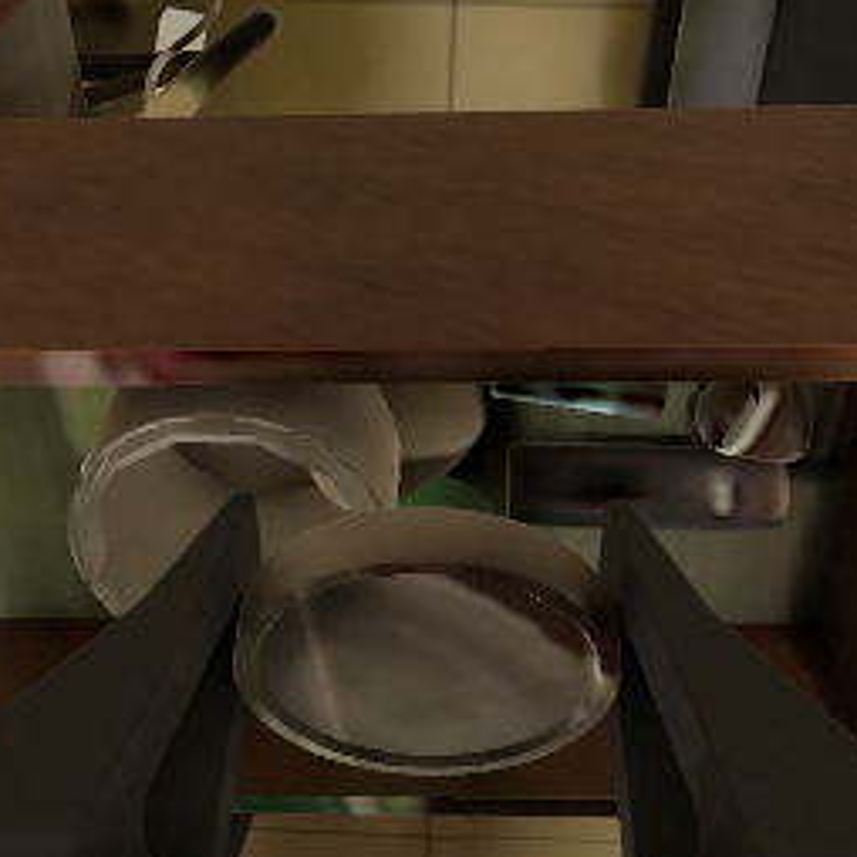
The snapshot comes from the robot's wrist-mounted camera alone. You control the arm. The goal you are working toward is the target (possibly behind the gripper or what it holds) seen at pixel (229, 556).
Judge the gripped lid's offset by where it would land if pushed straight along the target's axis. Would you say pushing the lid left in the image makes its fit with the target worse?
No

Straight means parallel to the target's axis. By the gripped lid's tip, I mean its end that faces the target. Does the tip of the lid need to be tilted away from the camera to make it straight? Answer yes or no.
yes
